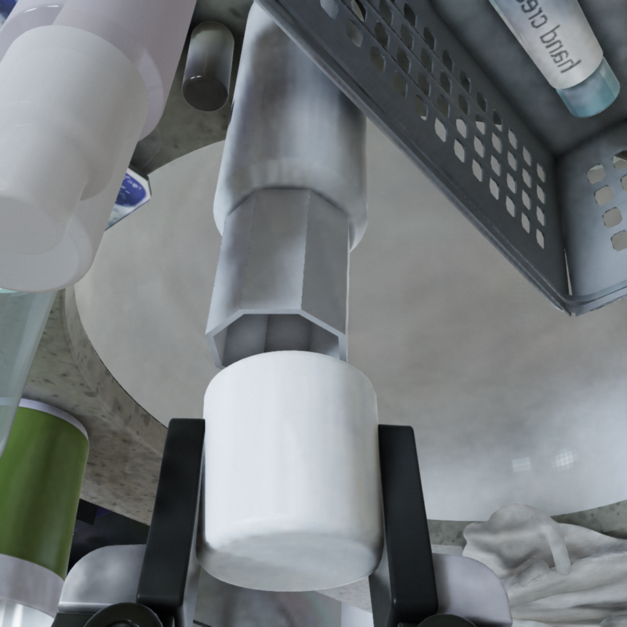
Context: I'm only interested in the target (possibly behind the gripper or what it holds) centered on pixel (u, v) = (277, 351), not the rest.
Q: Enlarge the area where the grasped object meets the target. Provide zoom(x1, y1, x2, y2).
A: zoom(120, 237, 510, 627)
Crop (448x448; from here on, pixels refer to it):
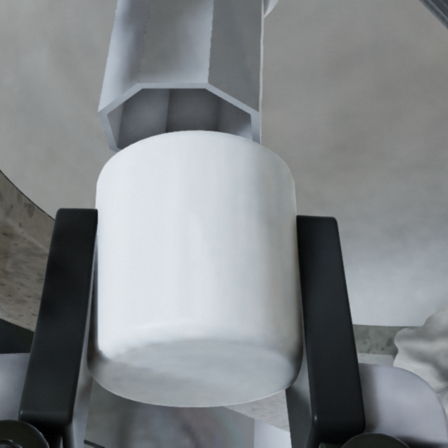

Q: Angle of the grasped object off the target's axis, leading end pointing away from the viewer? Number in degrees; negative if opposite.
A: +1

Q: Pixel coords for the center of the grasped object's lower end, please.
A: (196, 181)

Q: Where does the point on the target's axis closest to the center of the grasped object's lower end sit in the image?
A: (179, 153)

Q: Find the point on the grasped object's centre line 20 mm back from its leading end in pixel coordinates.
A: (195, 287)

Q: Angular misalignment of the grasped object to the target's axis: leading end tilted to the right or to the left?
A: Left

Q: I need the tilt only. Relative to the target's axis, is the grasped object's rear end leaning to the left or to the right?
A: Right

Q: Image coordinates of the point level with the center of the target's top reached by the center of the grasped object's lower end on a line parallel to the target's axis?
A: (197, 160)

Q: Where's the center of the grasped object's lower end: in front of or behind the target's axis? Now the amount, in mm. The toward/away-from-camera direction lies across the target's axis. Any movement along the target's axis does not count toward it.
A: 9 mm behind

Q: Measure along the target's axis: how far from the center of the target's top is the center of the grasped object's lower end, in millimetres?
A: 4 mm

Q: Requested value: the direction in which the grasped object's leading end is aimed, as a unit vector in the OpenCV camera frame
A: [-0.02, -0.78, 0.62]

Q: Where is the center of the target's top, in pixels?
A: (181, 131)

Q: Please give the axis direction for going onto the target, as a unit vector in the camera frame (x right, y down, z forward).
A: [0.05, -0.79, 0.61]

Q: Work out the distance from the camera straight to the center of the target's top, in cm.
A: 13.8 cm

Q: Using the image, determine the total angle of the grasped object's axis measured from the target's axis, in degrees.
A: 4
